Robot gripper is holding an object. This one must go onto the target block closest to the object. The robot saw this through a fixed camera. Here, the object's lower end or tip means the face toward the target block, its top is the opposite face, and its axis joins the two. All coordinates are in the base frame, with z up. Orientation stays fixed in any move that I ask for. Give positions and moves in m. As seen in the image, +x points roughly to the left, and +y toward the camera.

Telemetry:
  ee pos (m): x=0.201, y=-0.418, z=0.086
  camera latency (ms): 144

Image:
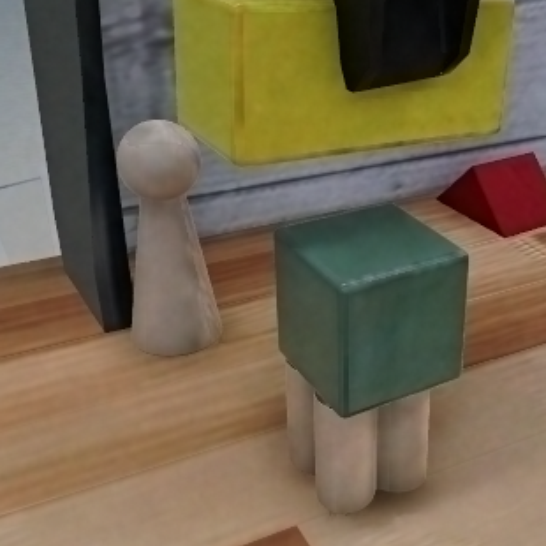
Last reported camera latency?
144 ms
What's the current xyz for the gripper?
x=0.201, y=-0.418, z=0.086
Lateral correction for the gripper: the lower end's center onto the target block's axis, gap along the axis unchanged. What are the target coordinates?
x=0.195, y=-0.399, z=0.086
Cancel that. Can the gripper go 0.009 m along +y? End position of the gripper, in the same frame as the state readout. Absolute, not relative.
x=0.201, y=-0.409, z=0.086
